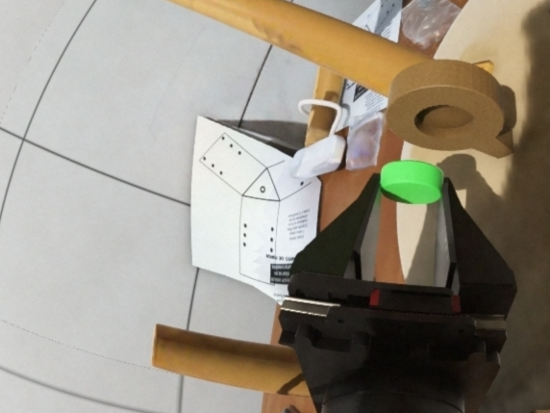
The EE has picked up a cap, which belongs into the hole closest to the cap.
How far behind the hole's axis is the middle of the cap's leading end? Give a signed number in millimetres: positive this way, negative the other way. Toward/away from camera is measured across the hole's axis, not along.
3.3
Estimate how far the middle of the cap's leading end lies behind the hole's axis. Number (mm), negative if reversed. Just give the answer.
3.3
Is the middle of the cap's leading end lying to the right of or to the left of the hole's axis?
left
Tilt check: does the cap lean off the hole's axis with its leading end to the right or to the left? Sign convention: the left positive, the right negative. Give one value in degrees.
0.2
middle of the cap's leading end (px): (412, 173)
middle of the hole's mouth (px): (444, 123)
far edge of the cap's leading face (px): (412, 185)
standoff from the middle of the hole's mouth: 31.0 mm
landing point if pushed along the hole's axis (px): (416, 124)
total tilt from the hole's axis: 1.0 deg
